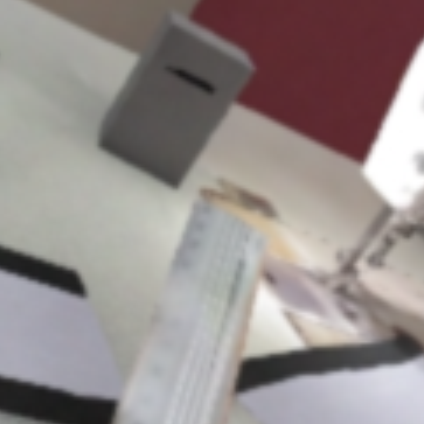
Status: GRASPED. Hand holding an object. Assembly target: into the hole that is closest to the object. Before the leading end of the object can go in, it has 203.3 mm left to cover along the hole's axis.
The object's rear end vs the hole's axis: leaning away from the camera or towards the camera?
Away
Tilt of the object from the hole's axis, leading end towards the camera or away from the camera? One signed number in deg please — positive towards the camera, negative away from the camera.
+8.1
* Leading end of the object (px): [233, 217]
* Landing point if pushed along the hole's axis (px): [191, 72]
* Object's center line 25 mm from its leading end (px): [220, 262]
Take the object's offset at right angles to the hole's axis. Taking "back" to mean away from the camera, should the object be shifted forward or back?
back
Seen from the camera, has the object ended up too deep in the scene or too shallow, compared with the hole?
Too shallow
